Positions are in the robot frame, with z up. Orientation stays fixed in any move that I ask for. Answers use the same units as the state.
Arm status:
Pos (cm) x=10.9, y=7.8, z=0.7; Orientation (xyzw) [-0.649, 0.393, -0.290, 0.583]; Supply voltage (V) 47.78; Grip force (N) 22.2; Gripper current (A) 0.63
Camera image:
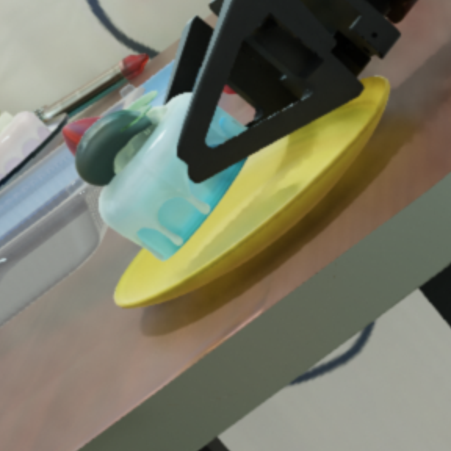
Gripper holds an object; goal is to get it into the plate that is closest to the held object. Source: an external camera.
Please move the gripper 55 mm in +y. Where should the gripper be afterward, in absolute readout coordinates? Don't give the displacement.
x=10.9, y=13.3, z=0.7
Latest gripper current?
0.63 A
